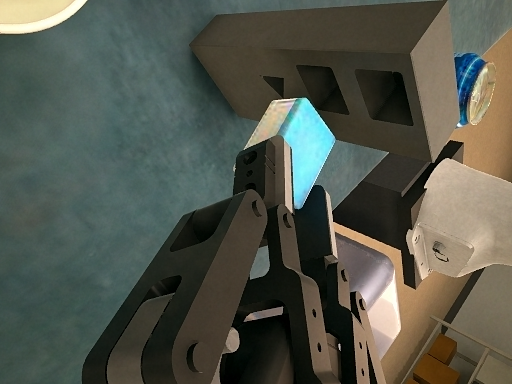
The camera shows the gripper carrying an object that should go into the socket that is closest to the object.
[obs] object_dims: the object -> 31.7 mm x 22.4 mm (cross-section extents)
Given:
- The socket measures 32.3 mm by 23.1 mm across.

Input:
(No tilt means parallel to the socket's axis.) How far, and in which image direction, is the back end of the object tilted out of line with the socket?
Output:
8° to the right
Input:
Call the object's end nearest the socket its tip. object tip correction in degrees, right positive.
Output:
8
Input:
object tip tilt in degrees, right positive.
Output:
-8
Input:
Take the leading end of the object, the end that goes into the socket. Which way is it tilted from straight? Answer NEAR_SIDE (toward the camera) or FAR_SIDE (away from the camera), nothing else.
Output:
FAR_SIDE
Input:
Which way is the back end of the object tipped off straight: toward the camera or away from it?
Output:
The back end is tipped toward the camera.
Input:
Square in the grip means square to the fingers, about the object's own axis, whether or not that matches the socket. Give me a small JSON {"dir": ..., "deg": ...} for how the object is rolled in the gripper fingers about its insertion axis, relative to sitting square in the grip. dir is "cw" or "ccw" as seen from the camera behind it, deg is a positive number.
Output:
{"dir": "ccw", "deg": 3}
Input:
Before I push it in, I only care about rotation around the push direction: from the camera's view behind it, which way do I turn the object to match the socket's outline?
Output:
Clockwise
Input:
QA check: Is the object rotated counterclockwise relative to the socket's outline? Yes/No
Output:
Yes
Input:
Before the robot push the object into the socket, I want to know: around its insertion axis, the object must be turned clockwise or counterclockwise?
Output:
Clockwise
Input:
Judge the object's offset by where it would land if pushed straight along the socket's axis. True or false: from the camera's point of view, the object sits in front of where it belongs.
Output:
True
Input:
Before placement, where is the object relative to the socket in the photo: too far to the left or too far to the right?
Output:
It's too far to the right.
